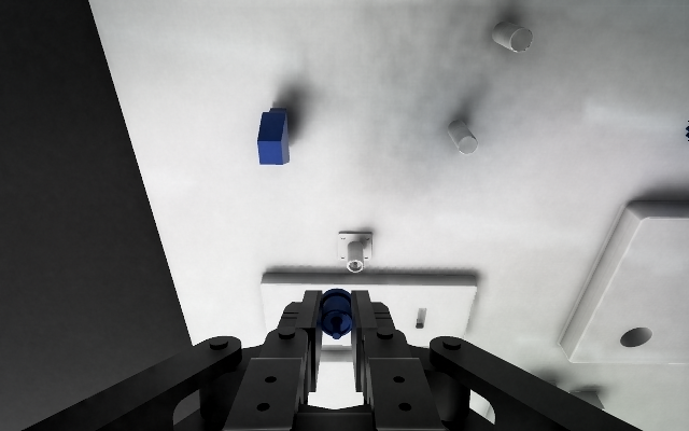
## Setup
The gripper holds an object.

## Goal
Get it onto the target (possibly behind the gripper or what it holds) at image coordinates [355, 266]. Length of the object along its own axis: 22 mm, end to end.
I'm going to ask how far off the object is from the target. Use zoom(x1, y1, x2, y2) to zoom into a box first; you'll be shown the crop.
zoom(260, 250, 430, 420)
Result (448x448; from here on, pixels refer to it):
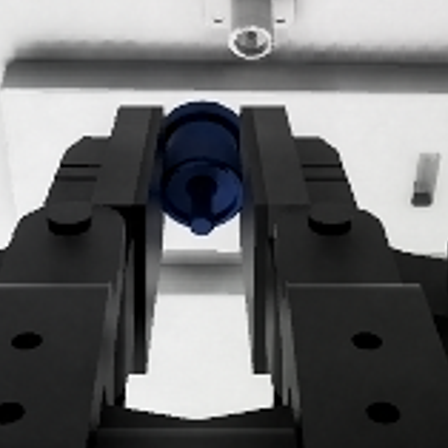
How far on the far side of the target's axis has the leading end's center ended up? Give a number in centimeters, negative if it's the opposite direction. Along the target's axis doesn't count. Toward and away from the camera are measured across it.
-0.3
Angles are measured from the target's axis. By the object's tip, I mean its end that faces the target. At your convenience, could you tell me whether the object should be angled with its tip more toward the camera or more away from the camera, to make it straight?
Toward
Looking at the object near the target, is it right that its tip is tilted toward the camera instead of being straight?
No
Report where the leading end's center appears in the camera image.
[202, 136]
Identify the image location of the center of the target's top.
[251, 43]
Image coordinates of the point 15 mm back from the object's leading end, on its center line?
[201, 196]
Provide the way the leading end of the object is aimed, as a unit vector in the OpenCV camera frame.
[-0.02, -0.39, 0.92]
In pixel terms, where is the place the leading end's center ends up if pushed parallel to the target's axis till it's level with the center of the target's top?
[204, 29]
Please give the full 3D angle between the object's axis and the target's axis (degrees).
10
